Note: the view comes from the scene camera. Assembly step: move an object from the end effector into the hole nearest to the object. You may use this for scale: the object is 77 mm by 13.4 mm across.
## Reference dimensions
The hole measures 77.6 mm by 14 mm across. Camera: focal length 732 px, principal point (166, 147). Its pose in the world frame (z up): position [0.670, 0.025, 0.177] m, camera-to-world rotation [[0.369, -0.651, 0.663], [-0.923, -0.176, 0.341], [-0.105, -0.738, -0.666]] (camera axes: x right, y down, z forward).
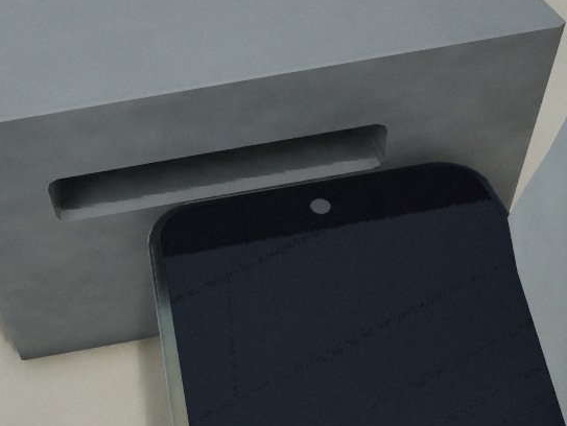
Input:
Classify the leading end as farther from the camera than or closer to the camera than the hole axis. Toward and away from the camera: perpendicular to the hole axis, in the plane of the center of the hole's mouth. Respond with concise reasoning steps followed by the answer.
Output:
Leading end at (308, 196), hole at (219, 173)
Gap along the axis ≈ 4.1 mm
Pushed straight in, it lands at (303, 184)
Its miss has a component of 36.4 px farther from the camera
Scale that way ≈ 2.99 px/mm
Offset = 36.4 / 2.99 = 12.2 mm
=> Farther

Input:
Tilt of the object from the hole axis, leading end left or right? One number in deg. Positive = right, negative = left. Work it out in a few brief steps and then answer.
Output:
Leading end at (308, 196)
50 mm back along its center line: (381, 395)
If it were straight, that would be at (385, 390)
The difference has a component of 5.0 px left
At about 5.56 px/mm, that's 5.0 / 5.56 = 0.9 mm
Its tail end leans asin(0.9 / 50) = 1° that way, so its leading end points right
=> 1

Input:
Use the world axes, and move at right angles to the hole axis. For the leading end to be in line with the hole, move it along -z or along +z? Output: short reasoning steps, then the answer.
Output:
Move right ≈ -17.6 mm, along [0.48, -0.85, 0.21]
Move farther from the camera ≈ -12.2 mm, along [0.10, -0.18, -0.98]
z: -17.6 × 0.21 + -12.2 × -0.98 = 8.3 mm
=> +z

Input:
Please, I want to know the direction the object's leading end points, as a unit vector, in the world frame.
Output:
[0.88, 0.48, 0.03]

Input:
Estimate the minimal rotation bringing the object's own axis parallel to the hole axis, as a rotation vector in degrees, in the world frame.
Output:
[-1, 2, 1]

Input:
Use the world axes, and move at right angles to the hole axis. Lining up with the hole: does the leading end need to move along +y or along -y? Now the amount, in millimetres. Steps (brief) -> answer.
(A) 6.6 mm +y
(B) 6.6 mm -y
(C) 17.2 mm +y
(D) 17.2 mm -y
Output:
Move right ≈ -17.6 mm, along [0.48, -0.85, 0.21]
Move farther from the camera ≈ -12.2 mm, along [0.10, -0.18, -0.98]
y: -17.6 × -0.85 + -12.2 × -0.18 = 17.2 mm
=> C

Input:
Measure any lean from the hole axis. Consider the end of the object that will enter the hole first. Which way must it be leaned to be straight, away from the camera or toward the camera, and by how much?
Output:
Away from the camera, 2°

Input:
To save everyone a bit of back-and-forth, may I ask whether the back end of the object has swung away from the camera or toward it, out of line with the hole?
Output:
Away
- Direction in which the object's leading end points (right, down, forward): [-0.12, -0.68, 0.72]
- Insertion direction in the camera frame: [-0.13, -0.65, 0.75]
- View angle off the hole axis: 45°
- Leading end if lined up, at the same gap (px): (223, 186)
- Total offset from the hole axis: 21.4 mm
